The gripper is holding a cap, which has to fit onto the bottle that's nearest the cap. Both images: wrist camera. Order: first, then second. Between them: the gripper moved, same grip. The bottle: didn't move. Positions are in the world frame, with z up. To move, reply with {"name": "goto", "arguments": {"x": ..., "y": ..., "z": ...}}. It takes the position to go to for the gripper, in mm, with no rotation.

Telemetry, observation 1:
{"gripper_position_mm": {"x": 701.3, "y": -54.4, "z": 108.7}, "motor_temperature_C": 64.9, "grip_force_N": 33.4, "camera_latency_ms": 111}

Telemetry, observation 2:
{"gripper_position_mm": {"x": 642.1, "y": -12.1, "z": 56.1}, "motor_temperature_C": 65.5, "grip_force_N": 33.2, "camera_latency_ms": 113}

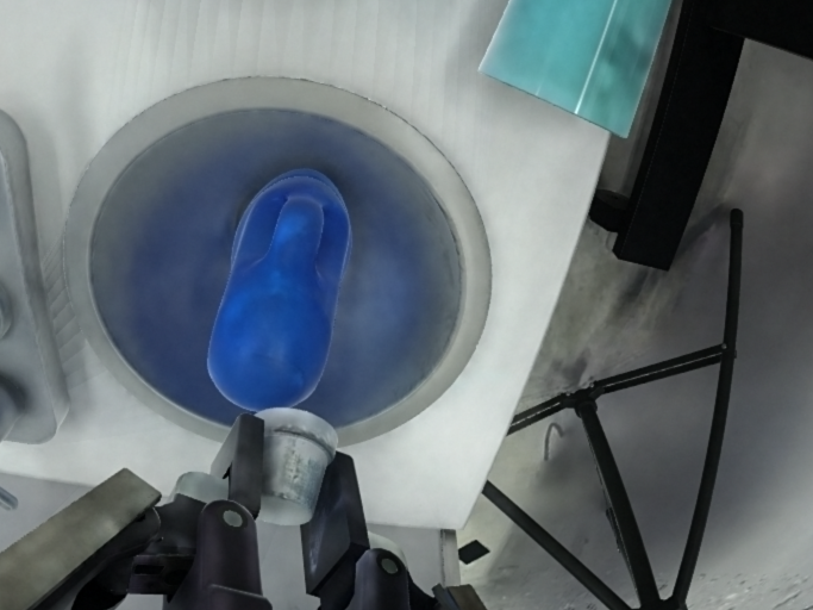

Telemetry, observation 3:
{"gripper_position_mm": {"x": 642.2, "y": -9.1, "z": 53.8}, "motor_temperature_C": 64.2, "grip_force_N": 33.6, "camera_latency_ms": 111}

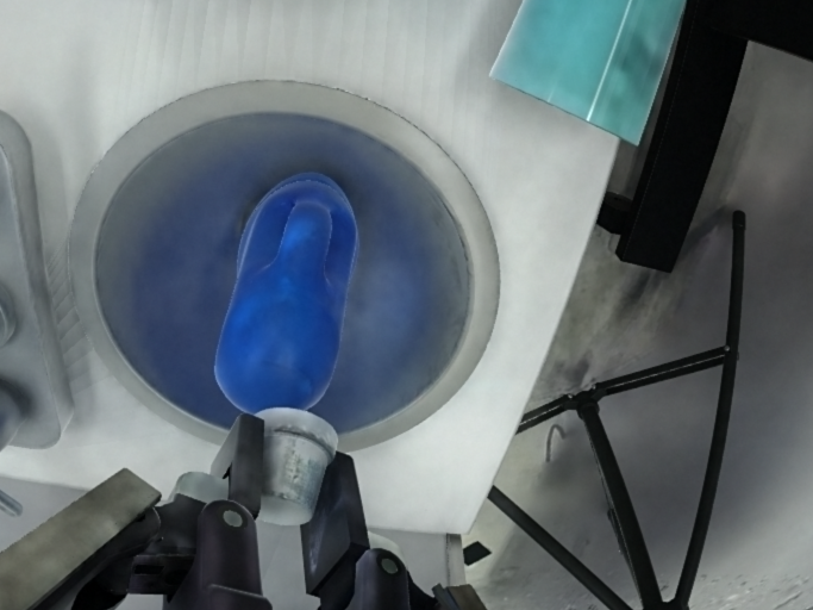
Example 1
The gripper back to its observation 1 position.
{"name": "goto", "arguments": {"x": 701.3, "y": -54.4, "z": 108.7}}

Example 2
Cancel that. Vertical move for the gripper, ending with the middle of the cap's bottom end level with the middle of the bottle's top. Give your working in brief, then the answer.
Now at {"x": 642.2, "y": -9.1, "z": 53.8}
Move by {"x": 0.0, "y": 0.0, "z": -19.9}
x: 642.2 + 0.0 = 642.2
y: -9.1 + 0.0 = -9.1
z: 53.8 - 19.9 = 33.9
So: {"name": "goto", "arguments": {"x": 642.2, "y": -9.1, "z": 33.9}}
